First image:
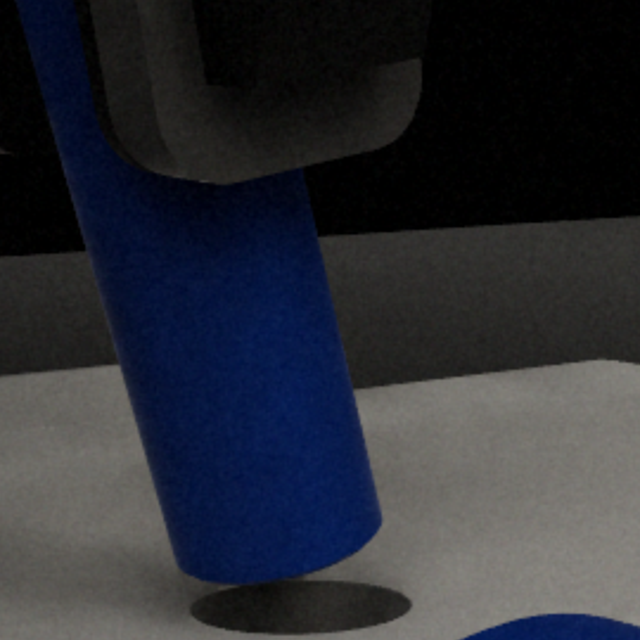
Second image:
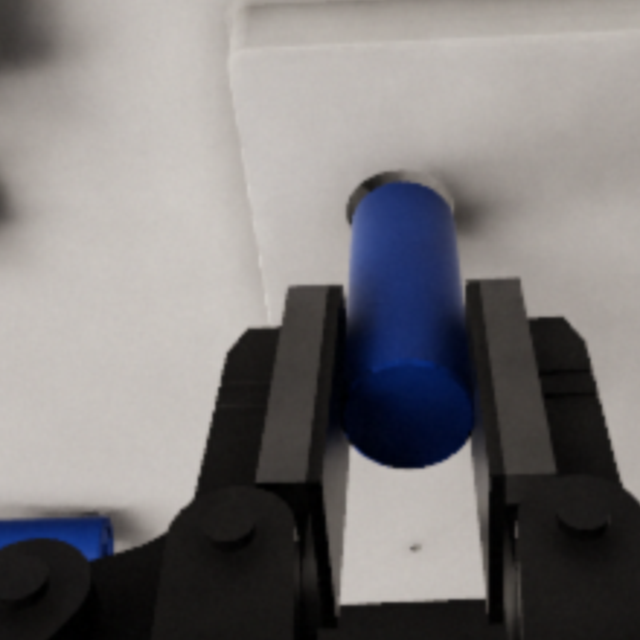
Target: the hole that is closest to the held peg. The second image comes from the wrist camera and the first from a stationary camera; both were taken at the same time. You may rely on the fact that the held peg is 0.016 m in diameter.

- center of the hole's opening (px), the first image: [302, 604]
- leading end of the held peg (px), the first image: [281, 542]
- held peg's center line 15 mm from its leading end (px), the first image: [234, 362]
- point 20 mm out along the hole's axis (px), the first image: [293, 354]
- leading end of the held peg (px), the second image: [403, 227]
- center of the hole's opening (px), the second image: [400, 212]
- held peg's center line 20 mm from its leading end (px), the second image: [405, 292]
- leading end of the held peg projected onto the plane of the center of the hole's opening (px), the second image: [402, 204]
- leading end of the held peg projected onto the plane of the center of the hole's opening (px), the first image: [283, 607]
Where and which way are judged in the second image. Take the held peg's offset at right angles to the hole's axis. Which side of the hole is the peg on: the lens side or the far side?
the lens side
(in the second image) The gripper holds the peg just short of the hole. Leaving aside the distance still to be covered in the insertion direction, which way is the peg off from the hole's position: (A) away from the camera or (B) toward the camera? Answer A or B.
B
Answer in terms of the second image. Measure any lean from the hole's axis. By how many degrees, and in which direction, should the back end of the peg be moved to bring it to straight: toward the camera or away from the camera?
14°, away from the camera
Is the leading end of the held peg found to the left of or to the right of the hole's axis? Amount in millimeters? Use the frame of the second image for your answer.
right, 0.4 mm
